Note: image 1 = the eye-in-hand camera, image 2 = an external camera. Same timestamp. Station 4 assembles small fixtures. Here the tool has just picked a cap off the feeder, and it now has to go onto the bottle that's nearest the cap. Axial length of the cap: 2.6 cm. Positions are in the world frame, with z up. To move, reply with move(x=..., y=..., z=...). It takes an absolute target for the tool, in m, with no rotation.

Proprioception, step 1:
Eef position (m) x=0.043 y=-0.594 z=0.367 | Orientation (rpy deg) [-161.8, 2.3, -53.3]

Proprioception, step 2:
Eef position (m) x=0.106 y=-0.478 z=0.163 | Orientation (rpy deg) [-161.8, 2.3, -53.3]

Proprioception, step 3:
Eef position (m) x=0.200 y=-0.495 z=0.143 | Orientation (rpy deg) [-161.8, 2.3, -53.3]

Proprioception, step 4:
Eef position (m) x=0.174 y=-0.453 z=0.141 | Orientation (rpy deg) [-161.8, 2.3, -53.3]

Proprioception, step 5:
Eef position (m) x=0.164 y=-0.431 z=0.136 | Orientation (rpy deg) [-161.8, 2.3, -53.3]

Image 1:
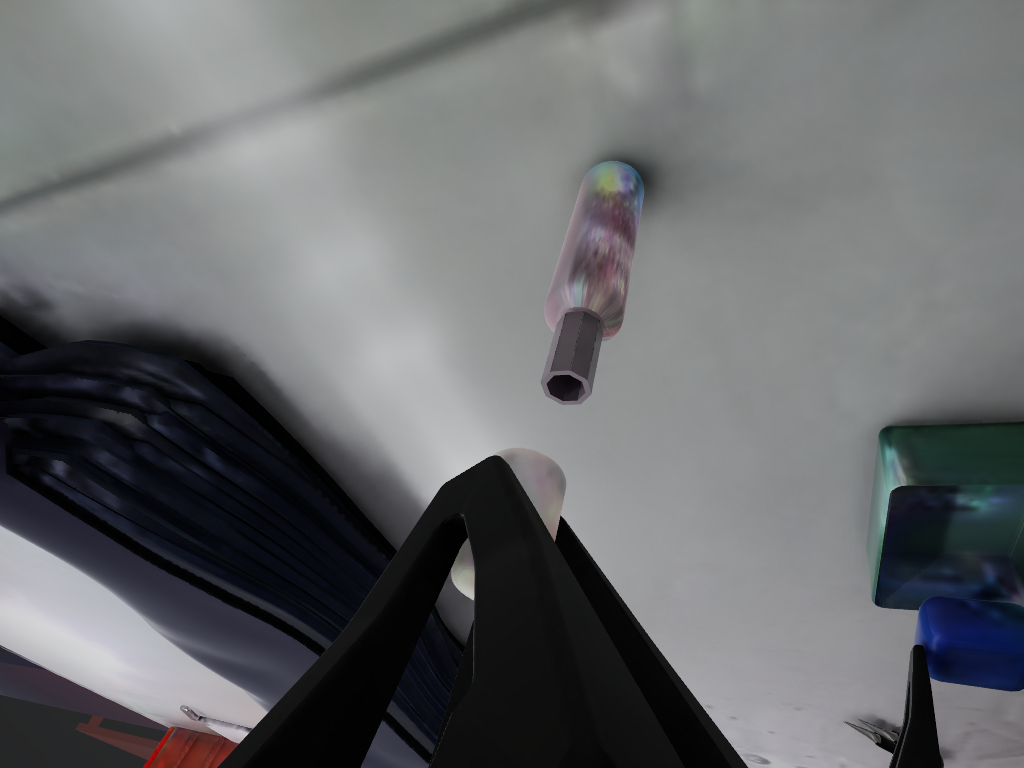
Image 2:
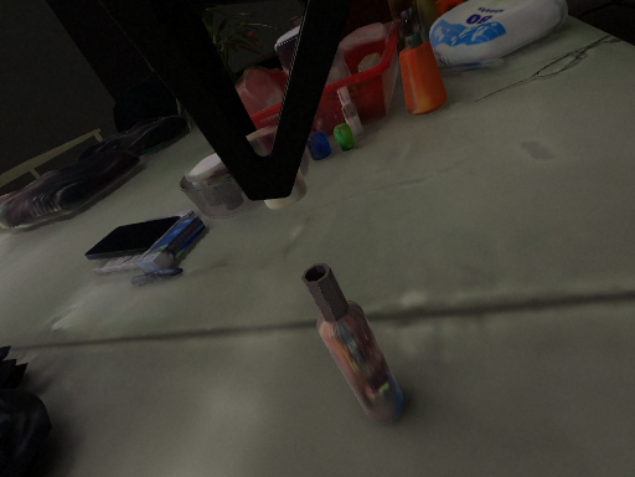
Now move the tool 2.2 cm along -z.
move(x=0.164, y=-0.431, z=0.114)

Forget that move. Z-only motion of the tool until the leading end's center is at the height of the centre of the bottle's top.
move(x=0.164, y=-0.431, z=0.104)
